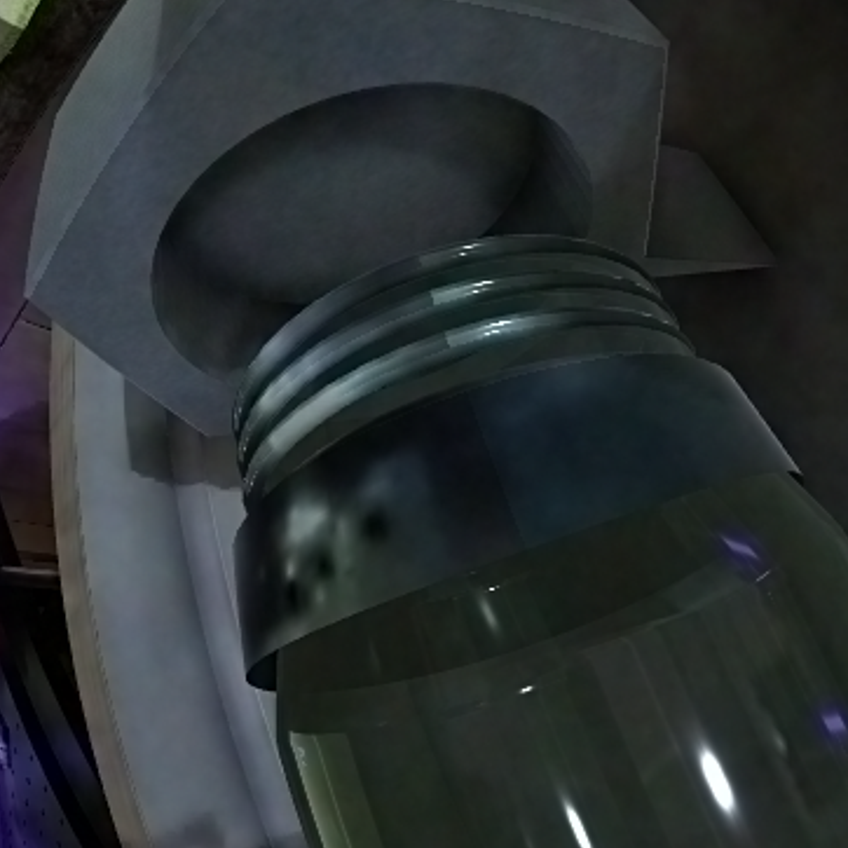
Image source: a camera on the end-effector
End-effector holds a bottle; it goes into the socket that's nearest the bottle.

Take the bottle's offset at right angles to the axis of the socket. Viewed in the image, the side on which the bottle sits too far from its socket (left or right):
Right
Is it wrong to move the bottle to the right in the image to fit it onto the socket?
Yes
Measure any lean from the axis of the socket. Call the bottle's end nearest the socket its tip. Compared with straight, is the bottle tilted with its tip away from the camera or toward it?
It's tilted with its tip away from the camera.
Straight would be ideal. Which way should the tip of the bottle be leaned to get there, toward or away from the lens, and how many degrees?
Toward the lens, 4°
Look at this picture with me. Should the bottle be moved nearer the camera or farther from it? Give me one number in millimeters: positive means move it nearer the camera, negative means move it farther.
+4.5 mm
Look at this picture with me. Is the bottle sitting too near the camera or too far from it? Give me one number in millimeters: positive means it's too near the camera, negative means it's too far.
-4.5 mm
